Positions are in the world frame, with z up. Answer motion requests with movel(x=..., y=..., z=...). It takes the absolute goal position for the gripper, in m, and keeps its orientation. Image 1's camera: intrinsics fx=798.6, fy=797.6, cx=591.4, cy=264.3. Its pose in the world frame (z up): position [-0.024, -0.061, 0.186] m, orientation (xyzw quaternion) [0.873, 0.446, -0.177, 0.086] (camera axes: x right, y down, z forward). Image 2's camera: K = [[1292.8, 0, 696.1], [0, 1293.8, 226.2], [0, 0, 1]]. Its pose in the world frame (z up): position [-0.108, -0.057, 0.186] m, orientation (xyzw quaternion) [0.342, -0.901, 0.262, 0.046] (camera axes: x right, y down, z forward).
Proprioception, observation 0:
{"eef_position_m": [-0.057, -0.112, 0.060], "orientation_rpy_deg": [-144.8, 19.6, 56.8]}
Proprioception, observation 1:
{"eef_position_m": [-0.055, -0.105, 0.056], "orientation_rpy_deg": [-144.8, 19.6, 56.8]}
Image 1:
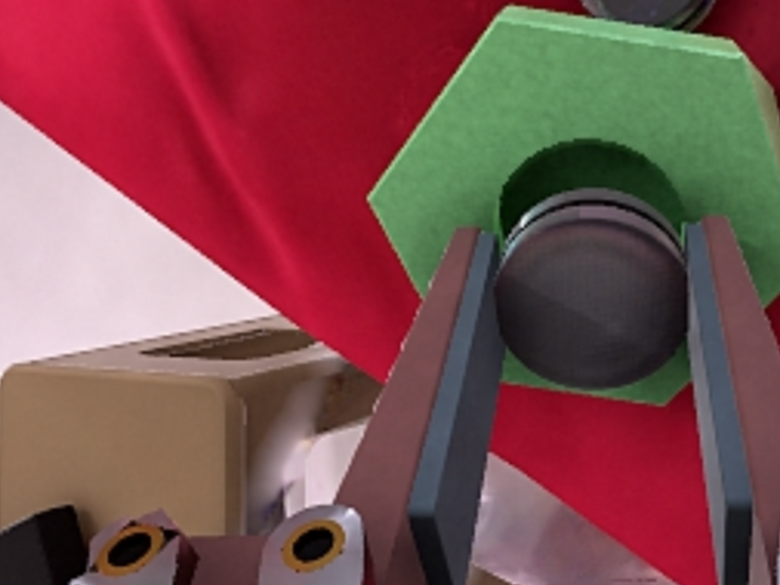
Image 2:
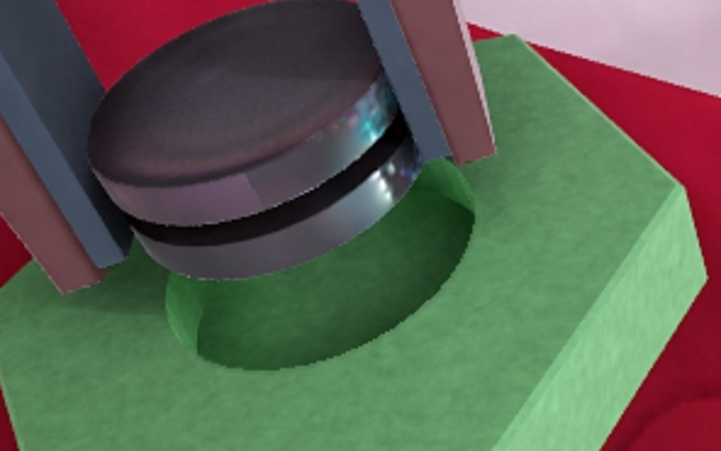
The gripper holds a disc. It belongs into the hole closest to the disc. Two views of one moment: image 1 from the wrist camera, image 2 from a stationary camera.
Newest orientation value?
[-144.8, 19.6, 56.8]
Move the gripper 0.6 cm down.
movel(x=-0.055, y=-0.105, z=0.050)
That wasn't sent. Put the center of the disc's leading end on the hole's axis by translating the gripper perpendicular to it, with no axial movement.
movel(x=-0.059, y=-0.103, z=0.058)
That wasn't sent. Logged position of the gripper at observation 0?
[-0.057, -0.112, 0.060]
